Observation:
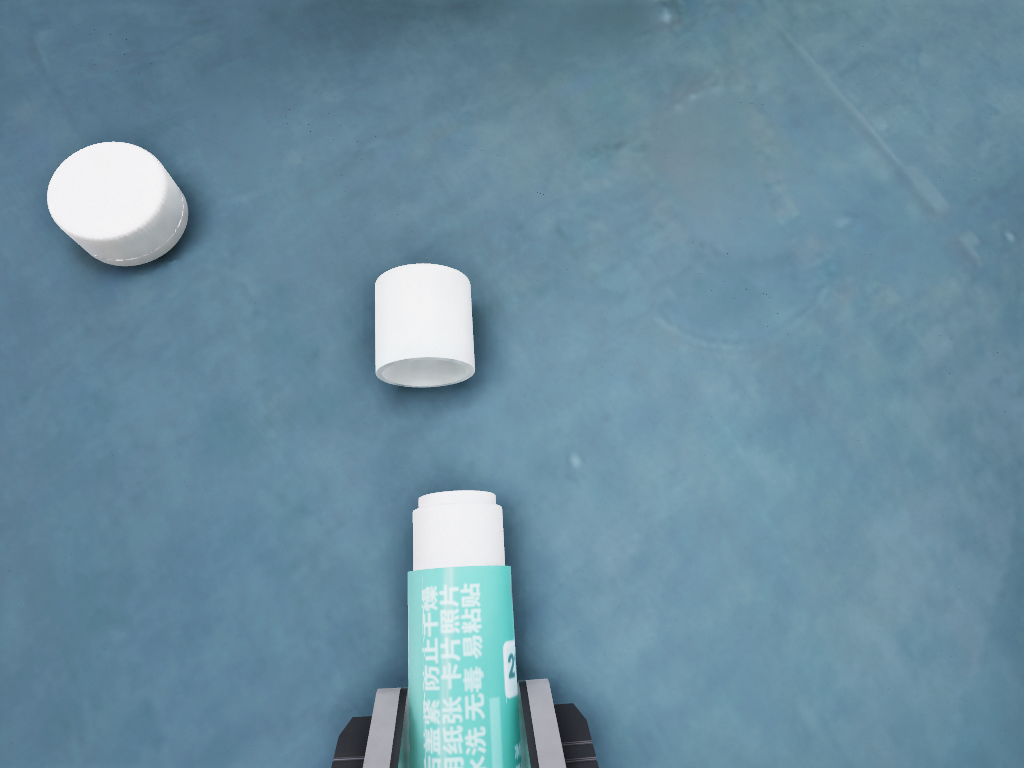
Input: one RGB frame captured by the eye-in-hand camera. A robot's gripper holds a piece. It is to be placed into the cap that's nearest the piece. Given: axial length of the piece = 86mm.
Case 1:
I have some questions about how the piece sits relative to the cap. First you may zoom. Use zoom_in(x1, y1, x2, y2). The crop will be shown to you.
zoom_in(120, 198, 690, 768)
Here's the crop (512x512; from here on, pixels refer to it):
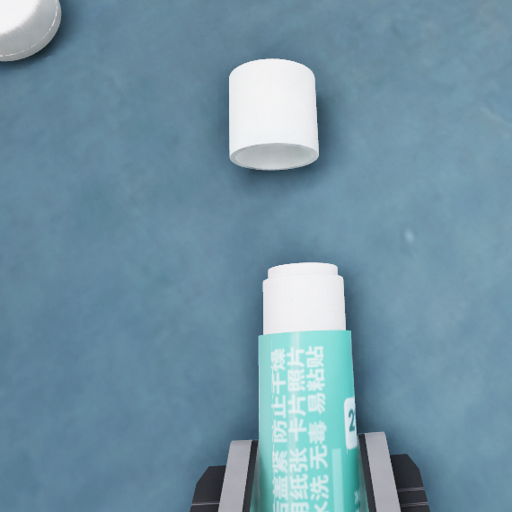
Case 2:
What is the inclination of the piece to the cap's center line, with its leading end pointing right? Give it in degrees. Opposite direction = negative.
+1
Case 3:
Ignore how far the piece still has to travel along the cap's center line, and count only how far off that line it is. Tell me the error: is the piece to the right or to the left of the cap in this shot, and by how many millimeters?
To the right, 6.6 millimeters
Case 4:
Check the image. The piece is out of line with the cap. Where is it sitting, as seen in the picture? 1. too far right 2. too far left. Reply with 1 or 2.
1
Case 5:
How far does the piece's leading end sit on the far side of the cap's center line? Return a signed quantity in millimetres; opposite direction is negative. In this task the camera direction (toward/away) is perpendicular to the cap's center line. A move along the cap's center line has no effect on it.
+0.2
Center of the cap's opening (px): x=274, y=157
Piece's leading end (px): x=302, y=268
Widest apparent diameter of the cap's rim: 77 px
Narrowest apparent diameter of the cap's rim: 23 px
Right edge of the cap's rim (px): x=313, y=156
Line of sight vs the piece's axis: 81°
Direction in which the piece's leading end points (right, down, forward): [-0.06, -0.95, 0.32]
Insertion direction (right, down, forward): [-0.07, -0.96, 0.28]
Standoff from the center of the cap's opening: 31.6 mm
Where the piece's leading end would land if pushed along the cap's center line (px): x=298, y=157
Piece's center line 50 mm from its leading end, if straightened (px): x=311, y=473
